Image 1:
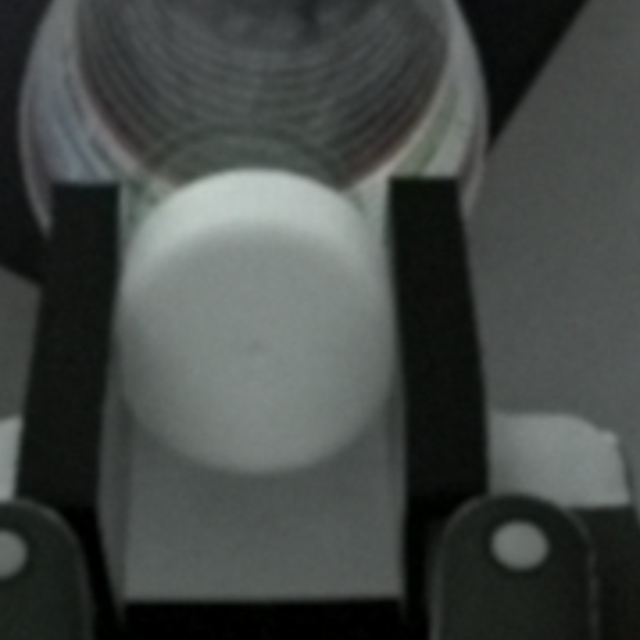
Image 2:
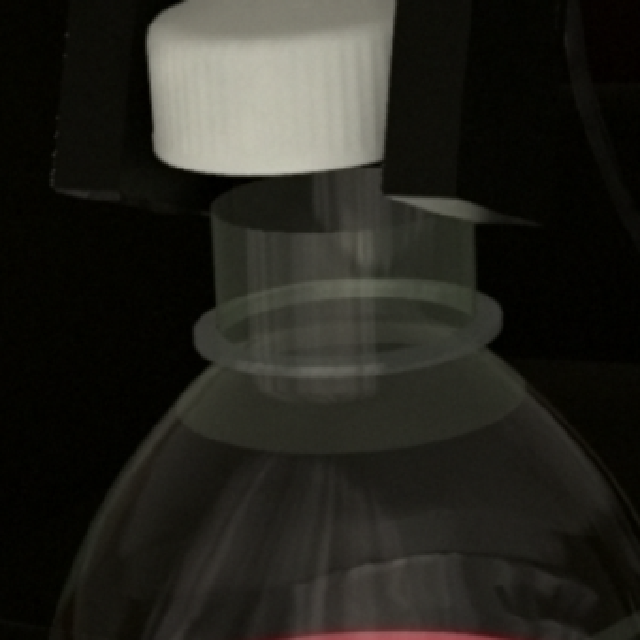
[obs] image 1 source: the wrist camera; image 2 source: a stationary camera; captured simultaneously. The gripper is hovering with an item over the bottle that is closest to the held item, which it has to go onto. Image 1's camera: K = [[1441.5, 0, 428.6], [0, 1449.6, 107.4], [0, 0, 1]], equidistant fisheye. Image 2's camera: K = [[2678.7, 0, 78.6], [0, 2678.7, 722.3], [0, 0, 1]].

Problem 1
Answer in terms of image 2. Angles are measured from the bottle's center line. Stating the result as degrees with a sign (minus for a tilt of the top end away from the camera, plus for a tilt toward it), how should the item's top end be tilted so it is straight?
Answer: -2°
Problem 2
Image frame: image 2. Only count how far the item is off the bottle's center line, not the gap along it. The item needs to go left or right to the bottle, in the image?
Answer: Right
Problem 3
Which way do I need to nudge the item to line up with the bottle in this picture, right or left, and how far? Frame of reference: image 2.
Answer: Right, 2.7 mm
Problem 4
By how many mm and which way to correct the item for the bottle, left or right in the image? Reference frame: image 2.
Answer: 2.7 mm right
